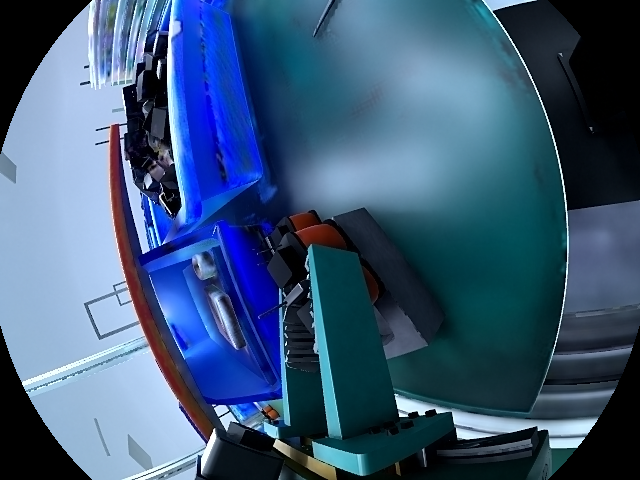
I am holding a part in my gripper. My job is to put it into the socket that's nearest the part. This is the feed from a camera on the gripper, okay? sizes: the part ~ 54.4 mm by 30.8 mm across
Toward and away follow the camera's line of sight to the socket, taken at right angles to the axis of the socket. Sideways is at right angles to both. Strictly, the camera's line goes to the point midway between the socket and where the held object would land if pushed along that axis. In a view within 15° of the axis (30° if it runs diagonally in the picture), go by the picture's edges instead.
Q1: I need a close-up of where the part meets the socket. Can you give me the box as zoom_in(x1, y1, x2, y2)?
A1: zoom_in(130, 70, 490, 430)
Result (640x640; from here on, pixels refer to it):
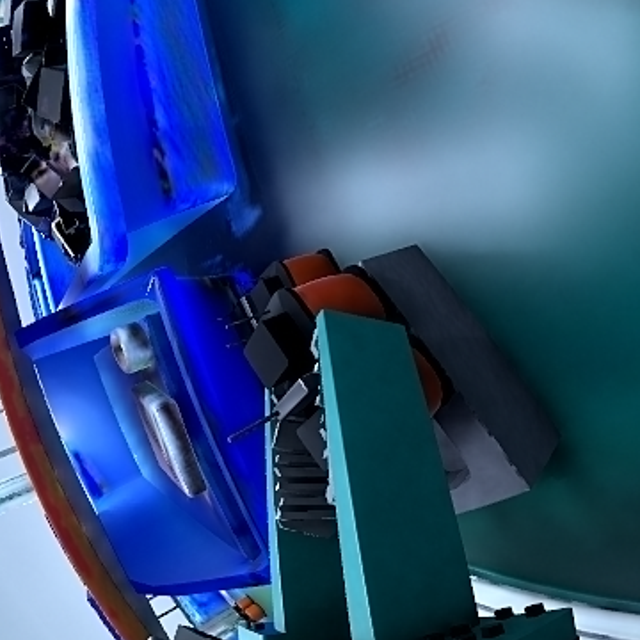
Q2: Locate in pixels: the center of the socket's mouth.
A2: [405, 432]
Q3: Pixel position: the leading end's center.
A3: [381, 348]
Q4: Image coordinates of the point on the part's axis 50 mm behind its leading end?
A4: [256, 419]
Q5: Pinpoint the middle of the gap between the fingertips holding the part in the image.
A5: [328, 363]
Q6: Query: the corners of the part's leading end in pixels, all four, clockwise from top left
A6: [354, 257], [460, 393], [405, 429], [316, 310]
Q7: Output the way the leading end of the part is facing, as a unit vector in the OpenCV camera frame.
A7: [0.69, -0.28, 0.67]
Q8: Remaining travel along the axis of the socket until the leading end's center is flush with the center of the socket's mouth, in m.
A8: 0.0049 m
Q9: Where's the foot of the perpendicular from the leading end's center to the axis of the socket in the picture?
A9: [396, 438]
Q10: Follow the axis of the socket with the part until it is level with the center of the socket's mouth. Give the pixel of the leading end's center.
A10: [390, 342]
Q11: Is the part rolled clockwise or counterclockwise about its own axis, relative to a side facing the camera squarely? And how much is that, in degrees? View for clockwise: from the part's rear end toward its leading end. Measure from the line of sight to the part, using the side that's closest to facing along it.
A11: Counterclockwise, 9°
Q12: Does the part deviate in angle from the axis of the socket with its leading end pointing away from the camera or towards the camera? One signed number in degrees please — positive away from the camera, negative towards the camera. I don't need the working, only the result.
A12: 0
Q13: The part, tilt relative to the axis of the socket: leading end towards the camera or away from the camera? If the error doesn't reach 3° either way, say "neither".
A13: neither
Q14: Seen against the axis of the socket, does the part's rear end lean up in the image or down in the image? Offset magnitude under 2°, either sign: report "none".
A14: none
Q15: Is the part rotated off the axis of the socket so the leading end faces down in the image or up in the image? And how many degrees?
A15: Up, 1°
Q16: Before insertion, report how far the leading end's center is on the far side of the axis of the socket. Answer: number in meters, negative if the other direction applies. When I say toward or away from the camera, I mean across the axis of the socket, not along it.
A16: -0.0201
